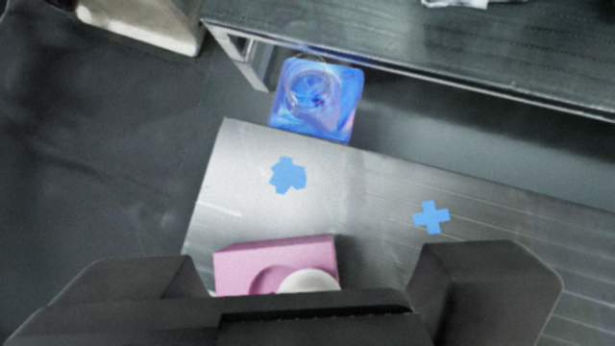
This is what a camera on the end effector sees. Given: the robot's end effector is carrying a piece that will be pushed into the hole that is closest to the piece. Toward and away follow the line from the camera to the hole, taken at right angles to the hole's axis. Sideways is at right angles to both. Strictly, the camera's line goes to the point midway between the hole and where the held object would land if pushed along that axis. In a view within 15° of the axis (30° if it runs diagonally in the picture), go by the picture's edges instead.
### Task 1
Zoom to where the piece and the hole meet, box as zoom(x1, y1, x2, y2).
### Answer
zoom(170, 106, 410, 346)
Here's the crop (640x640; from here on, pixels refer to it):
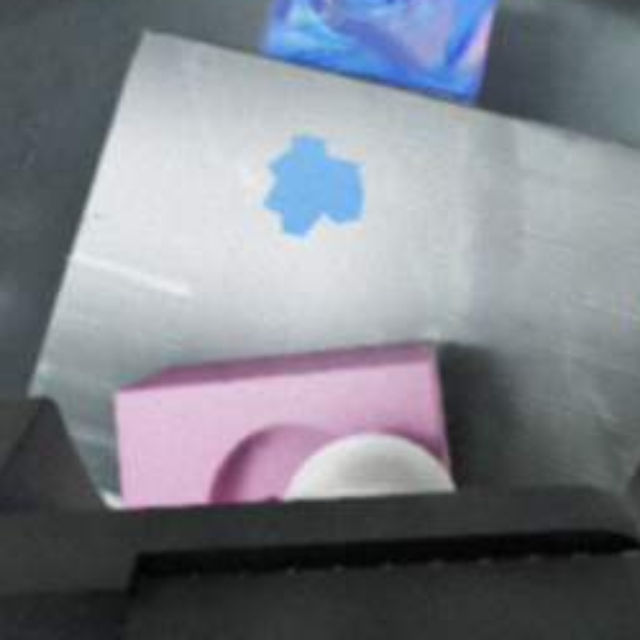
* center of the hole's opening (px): x=294, y=515
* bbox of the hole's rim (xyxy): [207, 422, 384, 610]
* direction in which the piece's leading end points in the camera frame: [-0.02, -0.06, 1.00]
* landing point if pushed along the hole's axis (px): x=373, y=511

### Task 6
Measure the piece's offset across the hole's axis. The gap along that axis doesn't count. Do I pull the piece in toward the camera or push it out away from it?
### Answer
Push it out away from the camera, 8.6 mm.

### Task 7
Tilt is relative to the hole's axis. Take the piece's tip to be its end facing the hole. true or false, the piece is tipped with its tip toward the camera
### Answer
true

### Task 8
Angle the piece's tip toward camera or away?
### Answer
away

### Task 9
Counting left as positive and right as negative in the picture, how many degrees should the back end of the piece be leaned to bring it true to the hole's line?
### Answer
10.3°

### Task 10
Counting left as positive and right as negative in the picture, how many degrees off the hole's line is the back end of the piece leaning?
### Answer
-10.3°
